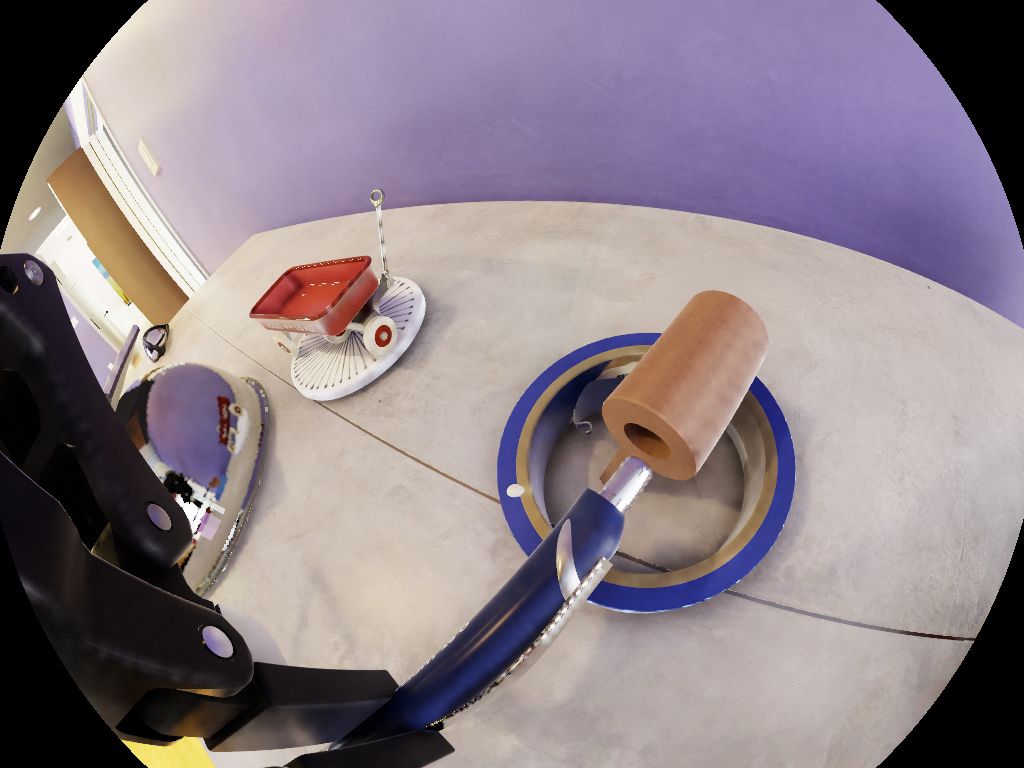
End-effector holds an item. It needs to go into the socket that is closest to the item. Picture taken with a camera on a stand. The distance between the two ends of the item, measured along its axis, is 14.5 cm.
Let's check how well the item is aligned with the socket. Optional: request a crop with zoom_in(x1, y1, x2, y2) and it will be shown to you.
zoom_in(450, 280, 760, 590)
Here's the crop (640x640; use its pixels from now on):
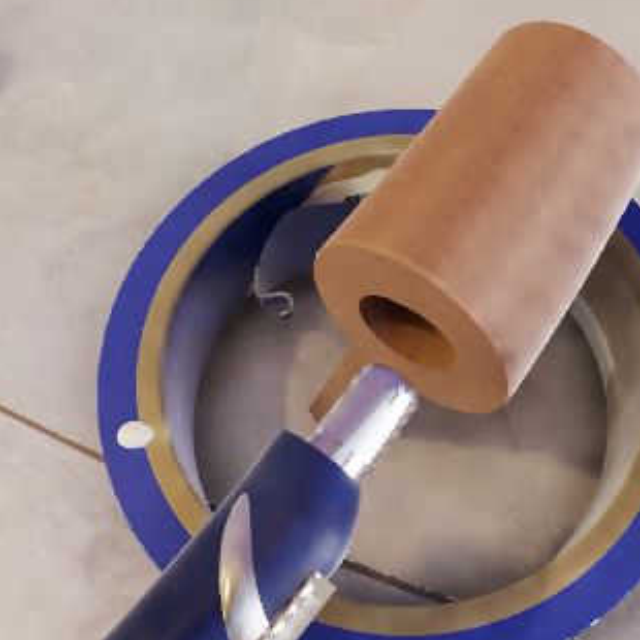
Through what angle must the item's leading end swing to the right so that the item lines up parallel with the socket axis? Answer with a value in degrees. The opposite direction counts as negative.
3
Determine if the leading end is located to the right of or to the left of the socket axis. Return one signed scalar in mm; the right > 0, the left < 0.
1.9
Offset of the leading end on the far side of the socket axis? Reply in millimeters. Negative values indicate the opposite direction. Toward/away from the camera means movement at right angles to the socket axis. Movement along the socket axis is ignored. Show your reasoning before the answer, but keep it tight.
Leading end at [397, 376], socket at [406, 334]
Gap along the axis ≈ 8.2 mm
Pushed straight in, it lands at [447, 311]
Its miss has a component of 42.9 px nearer to the camera
Scale that way ≈ 4.24 px/mm
Offset = 42.9 / 4.24 = 10.1 mm
Final answer: -10.1
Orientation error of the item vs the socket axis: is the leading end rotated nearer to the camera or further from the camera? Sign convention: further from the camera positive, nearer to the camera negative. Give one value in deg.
-4
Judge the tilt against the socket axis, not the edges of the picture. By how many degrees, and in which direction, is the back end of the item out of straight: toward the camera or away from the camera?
4°, away from the camera
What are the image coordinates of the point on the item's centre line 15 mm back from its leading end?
[295, 511]
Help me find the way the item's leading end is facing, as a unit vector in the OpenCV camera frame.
[0.65, -0.73, 0.23]
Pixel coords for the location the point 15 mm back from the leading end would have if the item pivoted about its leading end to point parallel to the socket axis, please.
[289, 504]
